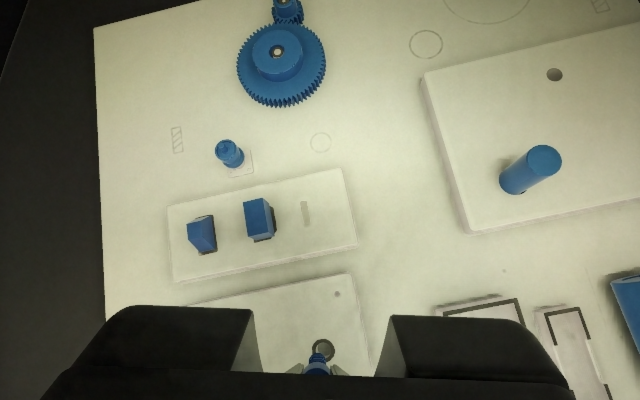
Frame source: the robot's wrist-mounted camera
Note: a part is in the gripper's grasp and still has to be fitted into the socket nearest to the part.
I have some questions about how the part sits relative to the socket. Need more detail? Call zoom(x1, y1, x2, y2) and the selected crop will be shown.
zoom(260, 300, 360, 400)
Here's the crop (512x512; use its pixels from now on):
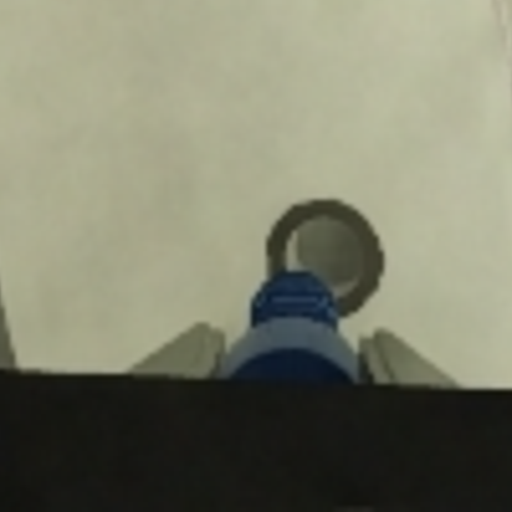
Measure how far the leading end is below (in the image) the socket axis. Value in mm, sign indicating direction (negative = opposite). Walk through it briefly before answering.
Leading end at (293, 314), socket at (324, 259)
Gap along the axis ≈ 29.0 mm
Pushed straight in, it lands at (324, 258)
Its miss has a component of 0.6 px toward the top of the picture
Scale that way ≈ 9.73 px/mm
Offset = 0.6 / 9.73 = 0.1 mm
Answer: -0.1
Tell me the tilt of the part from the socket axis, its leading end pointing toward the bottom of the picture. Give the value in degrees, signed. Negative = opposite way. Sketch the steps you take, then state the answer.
Leading end at (293, 314)
10 mm back along its center line: (292, 352)
If it were straight, that would be at (280, 337)
The difference has a component of 14.6 px toward the bottom of the picture
At about 12.11 px/mm, that's 14.6 / 12.11 = 1.2 mm
Its back end leans asin(1.2 / 10) = 7° that way, so its leading end points toward the top of the picture
Answer: -7
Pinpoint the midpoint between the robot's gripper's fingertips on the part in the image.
(282, 373)
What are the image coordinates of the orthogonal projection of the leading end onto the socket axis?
(292, 314)
